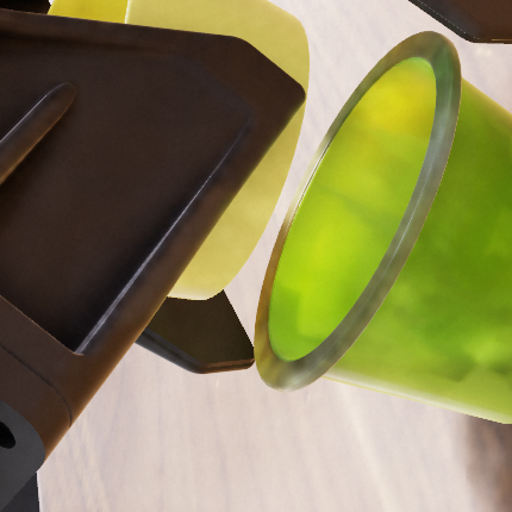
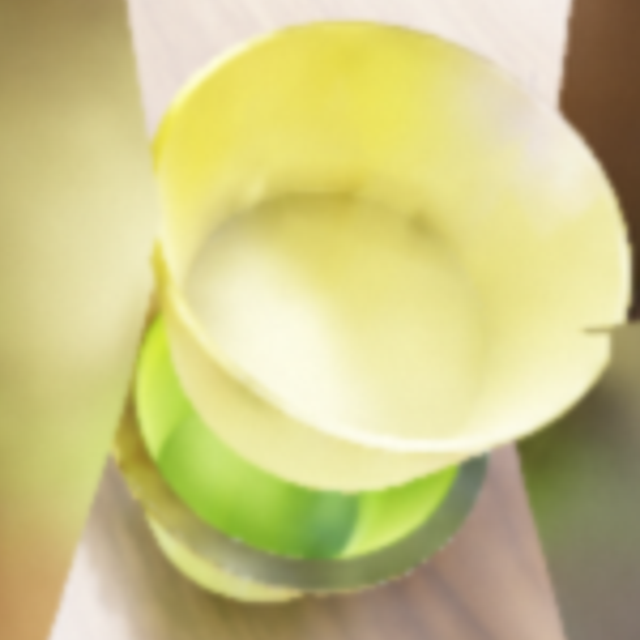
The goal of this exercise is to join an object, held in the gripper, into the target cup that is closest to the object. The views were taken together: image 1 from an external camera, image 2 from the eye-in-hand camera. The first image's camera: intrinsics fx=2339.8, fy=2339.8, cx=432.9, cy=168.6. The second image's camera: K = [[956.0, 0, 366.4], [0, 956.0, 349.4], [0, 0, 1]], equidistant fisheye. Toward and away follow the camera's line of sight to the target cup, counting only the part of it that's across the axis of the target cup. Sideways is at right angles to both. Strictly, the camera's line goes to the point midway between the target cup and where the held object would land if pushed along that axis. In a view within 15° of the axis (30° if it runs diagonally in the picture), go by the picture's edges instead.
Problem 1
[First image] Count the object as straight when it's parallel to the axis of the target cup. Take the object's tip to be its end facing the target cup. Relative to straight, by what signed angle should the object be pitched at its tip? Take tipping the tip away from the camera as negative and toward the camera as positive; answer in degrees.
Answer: +3.3°
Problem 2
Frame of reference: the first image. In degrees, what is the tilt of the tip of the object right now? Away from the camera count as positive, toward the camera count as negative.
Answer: +3.3°
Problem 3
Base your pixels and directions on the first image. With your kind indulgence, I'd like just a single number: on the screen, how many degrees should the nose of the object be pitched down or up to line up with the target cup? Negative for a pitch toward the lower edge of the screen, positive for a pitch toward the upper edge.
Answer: -6.3°
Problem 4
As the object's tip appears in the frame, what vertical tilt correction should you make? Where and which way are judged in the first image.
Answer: Tip tilted down
